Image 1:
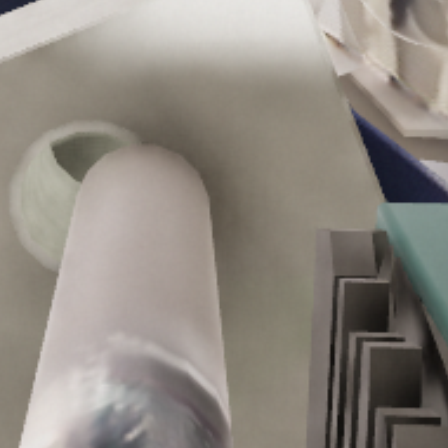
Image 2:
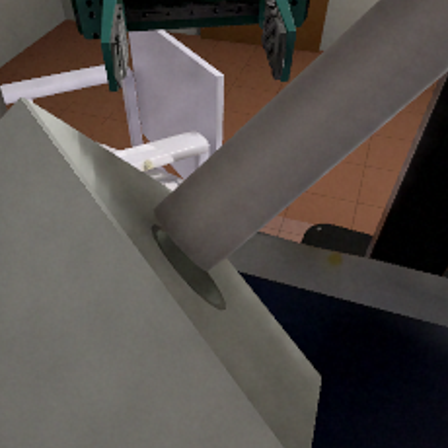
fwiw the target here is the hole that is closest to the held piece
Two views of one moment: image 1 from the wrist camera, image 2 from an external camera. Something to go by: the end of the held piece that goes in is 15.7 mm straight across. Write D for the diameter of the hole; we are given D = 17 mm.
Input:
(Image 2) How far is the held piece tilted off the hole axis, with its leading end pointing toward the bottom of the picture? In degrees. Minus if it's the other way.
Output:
0
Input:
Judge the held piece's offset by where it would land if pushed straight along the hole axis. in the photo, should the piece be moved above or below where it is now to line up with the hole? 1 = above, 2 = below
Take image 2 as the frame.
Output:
2
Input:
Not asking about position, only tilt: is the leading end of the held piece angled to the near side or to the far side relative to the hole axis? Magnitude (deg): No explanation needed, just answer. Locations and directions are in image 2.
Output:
1 degree to the near side
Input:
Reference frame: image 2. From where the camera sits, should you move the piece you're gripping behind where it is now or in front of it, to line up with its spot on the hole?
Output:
In front
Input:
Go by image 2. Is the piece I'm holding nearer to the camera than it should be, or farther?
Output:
It's farther than it should be.
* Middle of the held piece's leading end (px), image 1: [142, 208]
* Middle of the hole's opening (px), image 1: [90, 201]
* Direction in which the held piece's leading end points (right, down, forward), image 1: [0.02, -0.23, 0.97]
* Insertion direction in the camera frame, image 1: [0.03, -0.22, 0.97]
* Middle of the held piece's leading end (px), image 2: [182, 239]
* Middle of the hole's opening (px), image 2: [189, 266]
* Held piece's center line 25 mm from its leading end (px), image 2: [287, 146]
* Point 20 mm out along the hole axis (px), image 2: [277, 191]
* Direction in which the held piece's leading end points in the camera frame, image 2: [-0.74, 0.63, 0.22]
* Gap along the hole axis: 1 mm
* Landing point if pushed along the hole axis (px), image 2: [176, 244]
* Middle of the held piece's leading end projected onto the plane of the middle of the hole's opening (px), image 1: [142, 205]
